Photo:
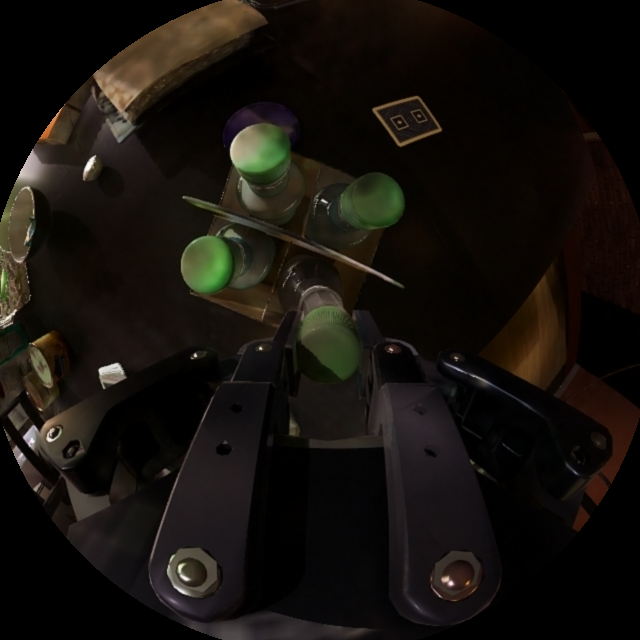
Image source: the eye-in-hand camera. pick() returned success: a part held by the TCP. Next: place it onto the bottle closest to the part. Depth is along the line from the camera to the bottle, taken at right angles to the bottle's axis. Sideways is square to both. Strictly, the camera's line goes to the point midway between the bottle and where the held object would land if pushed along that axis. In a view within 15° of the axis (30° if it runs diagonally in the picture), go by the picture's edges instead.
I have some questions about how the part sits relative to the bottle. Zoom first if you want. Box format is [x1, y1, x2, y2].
[270, 260, 390, 380]
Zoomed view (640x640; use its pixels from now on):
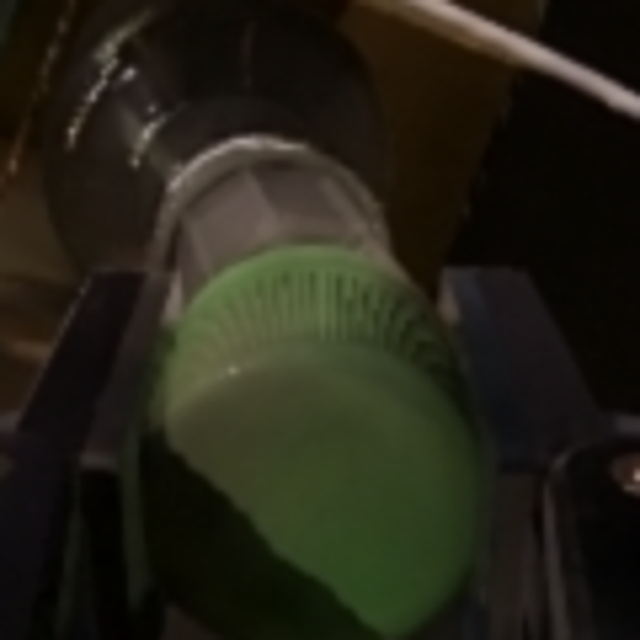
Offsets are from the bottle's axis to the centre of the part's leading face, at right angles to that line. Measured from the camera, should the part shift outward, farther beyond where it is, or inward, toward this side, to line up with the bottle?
Inward
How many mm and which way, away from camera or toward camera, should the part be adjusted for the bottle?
4.0 mm toward the camera.
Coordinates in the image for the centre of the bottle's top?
[304, 328]
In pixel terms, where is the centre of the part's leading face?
[311, 387]
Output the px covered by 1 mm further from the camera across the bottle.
11.0
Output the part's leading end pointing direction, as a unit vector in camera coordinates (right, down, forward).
[0.03, -0.34, 0.94]
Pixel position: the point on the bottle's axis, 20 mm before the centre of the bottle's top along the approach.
[353, 423]
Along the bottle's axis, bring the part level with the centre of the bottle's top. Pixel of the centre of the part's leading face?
[306, 375]
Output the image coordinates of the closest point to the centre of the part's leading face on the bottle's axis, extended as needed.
[310, 339]
